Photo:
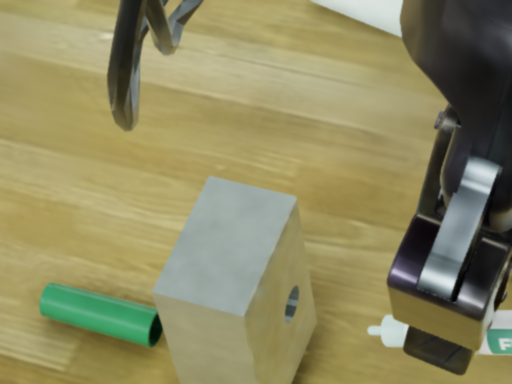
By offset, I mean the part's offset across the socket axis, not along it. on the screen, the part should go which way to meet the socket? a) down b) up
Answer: b

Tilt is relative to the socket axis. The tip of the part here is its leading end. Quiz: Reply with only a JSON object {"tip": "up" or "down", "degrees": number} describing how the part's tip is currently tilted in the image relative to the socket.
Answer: {"tip": "down", "degrees": 12}

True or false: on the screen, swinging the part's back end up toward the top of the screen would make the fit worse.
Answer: True

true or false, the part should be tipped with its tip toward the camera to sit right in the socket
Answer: true
